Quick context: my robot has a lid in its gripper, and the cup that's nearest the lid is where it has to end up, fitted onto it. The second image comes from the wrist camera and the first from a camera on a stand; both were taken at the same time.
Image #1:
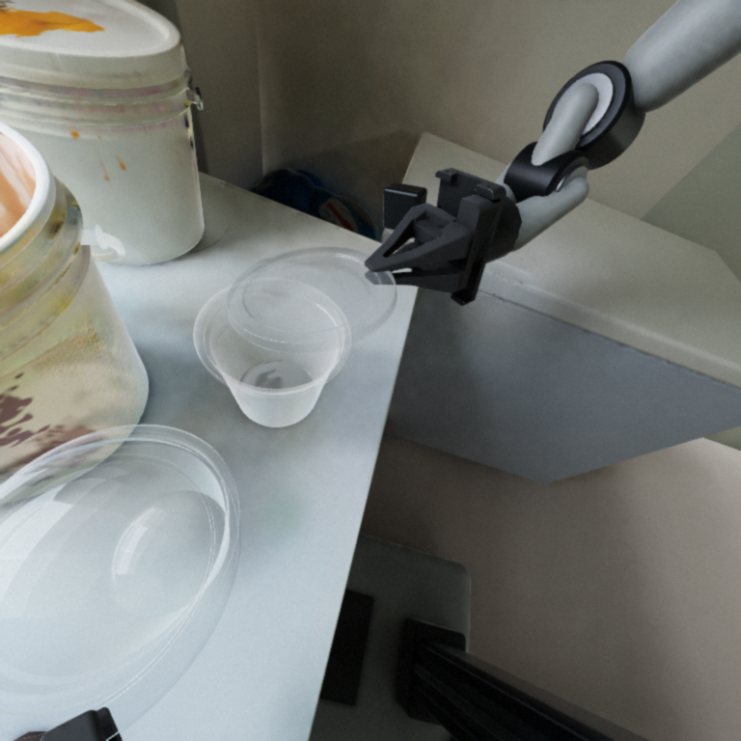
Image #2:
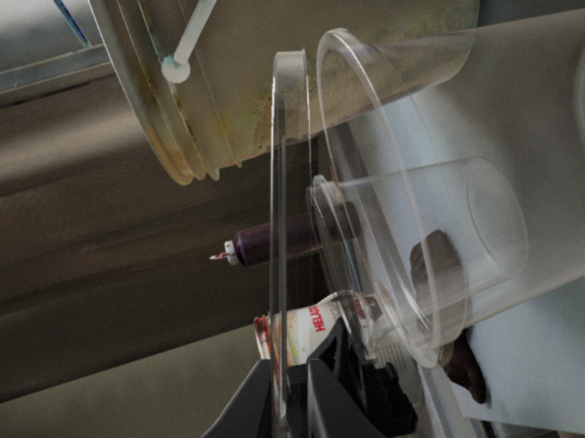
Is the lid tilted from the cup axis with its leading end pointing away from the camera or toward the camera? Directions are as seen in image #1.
Toward
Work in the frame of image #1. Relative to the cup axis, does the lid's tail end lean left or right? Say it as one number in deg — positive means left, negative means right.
14
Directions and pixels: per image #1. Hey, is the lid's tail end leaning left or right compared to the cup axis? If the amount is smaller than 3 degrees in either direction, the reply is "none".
Left
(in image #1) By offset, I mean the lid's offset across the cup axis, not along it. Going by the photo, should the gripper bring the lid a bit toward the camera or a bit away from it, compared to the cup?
A bit toward the camera, 12.7 mm.
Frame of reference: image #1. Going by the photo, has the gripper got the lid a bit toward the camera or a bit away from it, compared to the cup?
A bit away from the camera, 12.7 mm.
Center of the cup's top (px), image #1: (278, 328)
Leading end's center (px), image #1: (314, 294)
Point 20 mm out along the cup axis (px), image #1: (277, 311)
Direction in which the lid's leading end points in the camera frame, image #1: [0.01, 0.66, 0.75]
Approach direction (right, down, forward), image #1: [-0.25, 0.53, 0.81]
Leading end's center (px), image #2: (302, 266)
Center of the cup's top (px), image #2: (367, 203)
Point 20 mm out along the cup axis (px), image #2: (313, 219)
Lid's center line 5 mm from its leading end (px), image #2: (285, 266)
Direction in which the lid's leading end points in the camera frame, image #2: [1.00, 0.00, 0.01]
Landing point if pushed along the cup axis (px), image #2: (394, 237)
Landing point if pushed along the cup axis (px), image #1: (311, 320)
